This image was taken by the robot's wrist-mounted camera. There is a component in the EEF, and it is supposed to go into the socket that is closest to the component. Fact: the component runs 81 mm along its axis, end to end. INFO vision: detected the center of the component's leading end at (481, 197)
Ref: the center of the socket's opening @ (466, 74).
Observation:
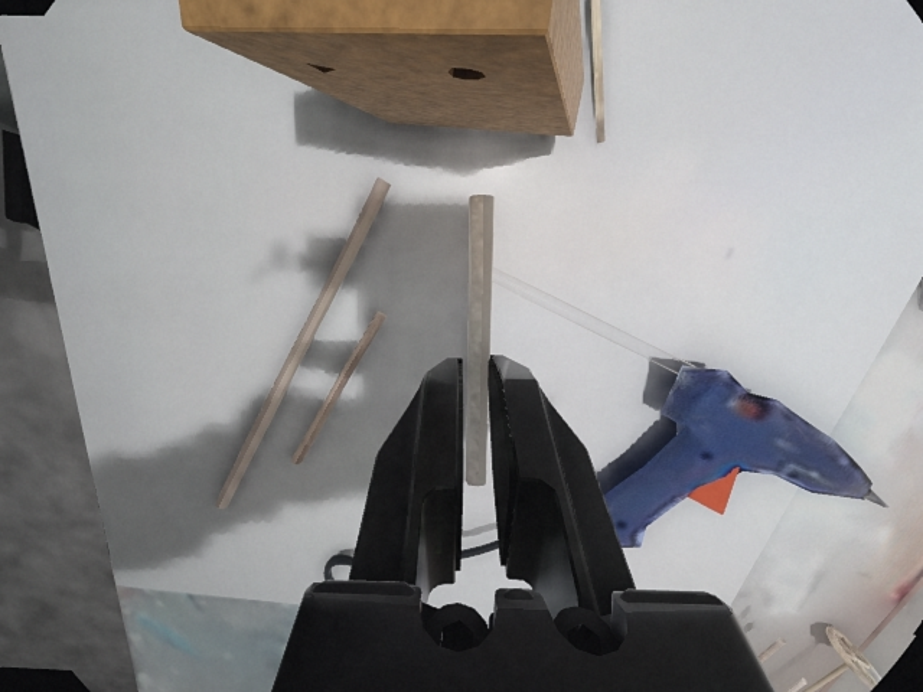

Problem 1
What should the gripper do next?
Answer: Tilt the component's tail end 6° left and 11° away from the camera, pivoting on its leading end. Shift the component 6.9 mm left and 9.9 mm toward the camera. Then slide it straight in.
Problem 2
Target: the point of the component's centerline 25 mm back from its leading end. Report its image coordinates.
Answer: (479, 293)
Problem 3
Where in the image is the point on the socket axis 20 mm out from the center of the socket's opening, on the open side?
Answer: (456, 175)
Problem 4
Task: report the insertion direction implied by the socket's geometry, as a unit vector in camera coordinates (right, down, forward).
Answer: [0.12, -0.93, -0.36]
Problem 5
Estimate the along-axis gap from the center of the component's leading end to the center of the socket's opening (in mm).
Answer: 23.9
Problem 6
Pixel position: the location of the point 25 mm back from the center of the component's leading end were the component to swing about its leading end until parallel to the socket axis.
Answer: (470, 290)
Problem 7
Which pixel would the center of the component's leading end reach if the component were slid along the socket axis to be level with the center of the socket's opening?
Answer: (495, 90)
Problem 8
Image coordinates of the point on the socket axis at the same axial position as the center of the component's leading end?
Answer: (454, 193)
